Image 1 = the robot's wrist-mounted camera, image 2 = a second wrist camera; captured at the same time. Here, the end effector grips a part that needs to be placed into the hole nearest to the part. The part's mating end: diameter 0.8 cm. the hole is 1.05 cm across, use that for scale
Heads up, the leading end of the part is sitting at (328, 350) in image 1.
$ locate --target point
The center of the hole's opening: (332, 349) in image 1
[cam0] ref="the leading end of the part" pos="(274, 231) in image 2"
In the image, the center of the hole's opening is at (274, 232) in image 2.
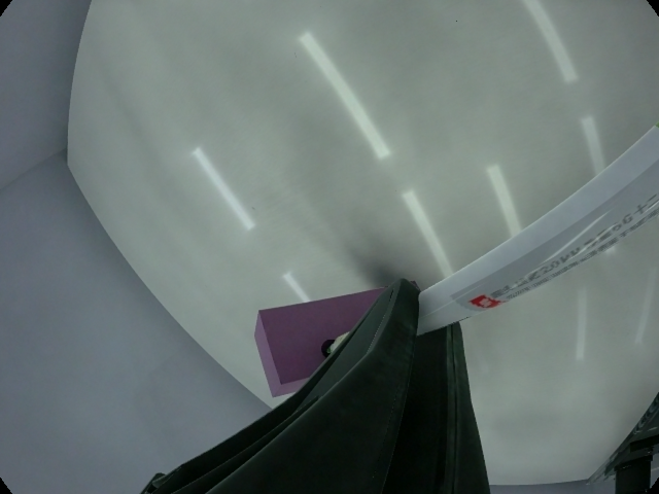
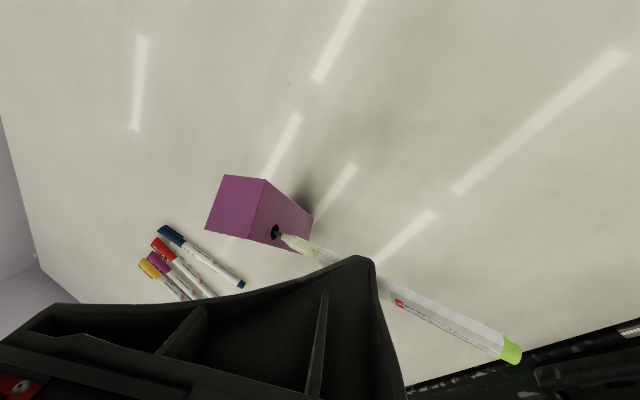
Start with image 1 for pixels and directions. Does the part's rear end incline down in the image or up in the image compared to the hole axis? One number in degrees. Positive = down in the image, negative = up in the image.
11.7
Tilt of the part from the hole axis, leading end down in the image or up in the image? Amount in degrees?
11.7 degrees up
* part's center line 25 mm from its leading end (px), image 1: (354, 341)
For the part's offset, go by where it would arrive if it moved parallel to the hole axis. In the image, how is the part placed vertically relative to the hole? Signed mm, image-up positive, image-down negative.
-1.1 mm
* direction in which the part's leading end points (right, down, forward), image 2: [-0.87, -0.36, 0.35]
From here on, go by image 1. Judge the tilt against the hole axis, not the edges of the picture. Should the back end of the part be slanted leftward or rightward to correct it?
It should be slanted leftward.
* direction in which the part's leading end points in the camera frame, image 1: [-0.39, 0.46, 0.80]
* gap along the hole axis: 0.6 mm
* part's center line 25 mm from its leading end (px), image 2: (306, 248)
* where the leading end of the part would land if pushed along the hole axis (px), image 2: (273, 231)
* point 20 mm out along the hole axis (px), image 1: (348, 331)
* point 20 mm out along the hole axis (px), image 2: (302, 237)
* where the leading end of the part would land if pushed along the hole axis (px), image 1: (327, 351)
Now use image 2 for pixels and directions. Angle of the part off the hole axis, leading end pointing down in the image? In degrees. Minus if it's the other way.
-13.4
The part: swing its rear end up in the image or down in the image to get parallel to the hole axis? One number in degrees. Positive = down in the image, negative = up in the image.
-13.4
